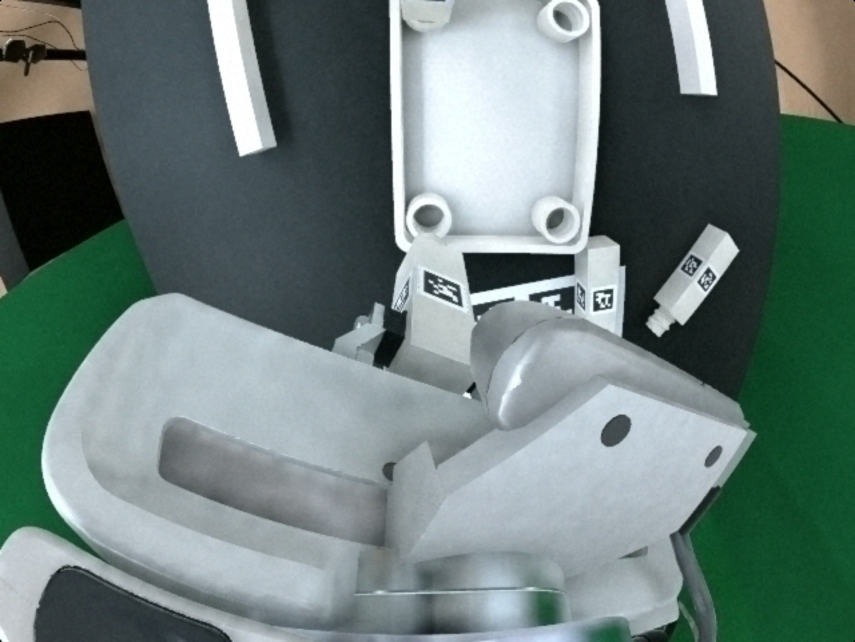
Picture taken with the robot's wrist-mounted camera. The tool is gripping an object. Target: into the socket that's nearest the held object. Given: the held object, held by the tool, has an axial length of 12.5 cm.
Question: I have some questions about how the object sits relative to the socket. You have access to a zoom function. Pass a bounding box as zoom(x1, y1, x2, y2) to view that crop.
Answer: zoom(370, 190, 510, 330)
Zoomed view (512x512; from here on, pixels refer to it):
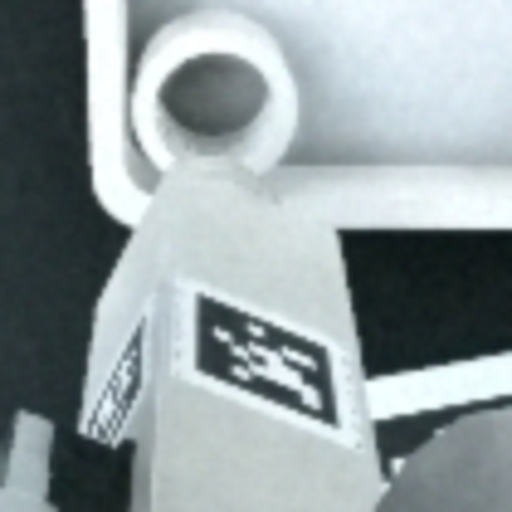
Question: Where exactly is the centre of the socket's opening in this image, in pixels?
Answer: (215, 112)
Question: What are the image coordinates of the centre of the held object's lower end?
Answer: (214, 203)
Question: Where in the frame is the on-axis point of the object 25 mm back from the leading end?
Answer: (215, 266)
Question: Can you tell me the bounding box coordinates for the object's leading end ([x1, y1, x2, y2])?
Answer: [159, 153, 270, 252]
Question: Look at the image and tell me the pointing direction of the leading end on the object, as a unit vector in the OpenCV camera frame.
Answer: [0.00, -0.59, 0.81]
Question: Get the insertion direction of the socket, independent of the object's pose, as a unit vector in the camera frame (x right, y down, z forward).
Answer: [-0.02, -0.48, 0.88]
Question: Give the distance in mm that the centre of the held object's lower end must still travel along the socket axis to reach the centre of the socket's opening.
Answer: Hard to tell when looking along the axis: roughly 20 to 48 mm. A look from the side would help.
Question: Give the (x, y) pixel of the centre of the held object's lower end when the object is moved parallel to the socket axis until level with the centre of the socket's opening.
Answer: (211, 168)
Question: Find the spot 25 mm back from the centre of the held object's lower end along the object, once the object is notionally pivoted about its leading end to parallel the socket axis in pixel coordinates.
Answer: (218, 248)
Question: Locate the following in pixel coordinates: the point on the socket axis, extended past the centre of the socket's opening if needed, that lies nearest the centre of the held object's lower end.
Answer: (218, 143)
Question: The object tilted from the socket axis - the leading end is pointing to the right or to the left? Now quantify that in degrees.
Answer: 1 deg right
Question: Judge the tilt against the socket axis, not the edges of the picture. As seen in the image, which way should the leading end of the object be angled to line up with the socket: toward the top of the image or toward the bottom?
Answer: bottom
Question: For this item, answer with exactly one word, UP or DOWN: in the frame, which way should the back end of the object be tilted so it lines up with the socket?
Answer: UP
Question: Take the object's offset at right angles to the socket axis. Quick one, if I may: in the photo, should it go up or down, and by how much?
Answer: Up, 11.5 mm
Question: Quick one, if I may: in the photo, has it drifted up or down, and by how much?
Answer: Down, 11.5 mm
